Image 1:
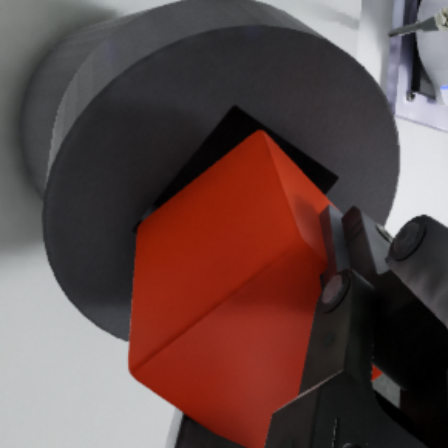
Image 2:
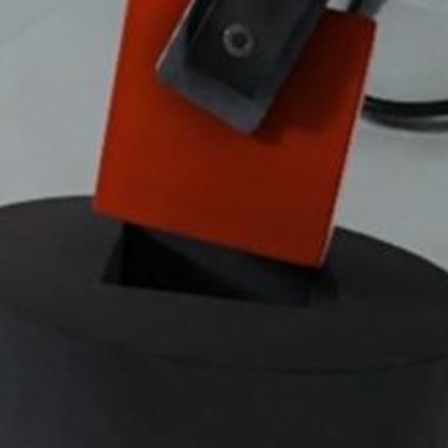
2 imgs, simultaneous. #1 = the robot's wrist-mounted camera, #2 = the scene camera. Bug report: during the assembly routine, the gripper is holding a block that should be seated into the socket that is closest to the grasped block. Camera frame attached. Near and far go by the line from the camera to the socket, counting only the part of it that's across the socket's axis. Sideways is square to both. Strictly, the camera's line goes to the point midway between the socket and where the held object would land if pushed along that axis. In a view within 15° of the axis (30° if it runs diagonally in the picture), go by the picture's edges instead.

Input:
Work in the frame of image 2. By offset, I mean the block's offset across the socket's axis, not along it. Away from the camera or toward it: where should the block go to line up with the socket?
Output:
Toward it

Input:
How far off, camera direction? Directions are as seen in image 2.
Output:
2 mm too far from the camera.

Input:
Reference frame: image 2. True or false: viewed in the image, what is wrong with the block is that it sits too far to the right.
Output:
False

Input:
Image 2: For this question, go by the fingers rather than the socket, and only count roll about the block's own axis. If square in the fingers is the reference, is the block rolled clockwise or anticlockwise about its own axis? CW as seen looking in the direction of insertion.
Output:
Clockwise

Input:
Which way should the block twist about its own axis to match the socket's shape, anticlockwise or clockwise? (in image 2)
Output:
Anticlockwise

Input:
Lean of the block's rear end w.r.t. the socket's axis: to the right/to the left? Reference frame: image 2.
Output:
Right

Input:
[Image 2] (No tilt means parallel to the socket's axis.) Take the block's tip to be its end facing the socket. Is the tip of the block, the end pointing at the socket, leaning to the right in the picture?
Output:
No

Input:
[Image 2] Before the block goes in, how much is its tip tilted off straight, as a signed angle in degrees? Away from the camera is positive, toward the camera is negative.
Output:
-6.6°

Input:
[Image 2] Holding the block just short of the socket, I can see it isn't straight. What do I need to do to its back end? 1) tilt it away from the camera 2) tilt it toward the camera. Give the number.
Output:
2
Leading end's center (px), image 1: [246, 222]
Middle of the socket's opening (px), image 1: [241, 202]
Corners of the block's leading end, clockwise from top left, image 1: [136, 224], [259, 125], [348, 219], [234, 307]
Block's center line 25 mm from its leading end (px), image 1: [259, 280]
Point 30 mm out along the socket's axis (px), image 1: [270, 263]
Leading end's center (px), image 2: [223, 229]
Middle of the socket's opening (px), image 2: [224, 262]
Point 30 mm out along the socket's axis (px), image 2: [241, 132]
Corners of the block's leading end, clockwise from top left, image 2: [89, 213], [146, 195], [330, 241], [320, 270]
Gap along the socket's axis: 7 mm
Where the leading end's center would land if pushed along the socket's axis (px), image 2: [219, 259]
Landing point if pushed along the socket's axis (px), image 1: [240, 208]

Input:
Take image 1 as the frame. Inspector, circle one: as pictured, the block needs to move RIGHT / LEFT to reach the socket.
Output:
Right

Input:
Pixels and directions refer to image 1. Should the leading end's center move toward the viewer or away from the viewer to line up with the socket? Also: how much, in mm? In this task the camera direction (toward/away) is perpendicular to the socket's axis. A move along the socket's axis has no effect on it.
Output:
2 mm toward

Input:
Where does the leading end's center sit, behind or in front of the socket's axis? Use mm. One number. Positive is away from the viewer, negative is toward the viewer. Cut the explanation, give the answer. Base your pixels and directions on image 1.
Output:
2
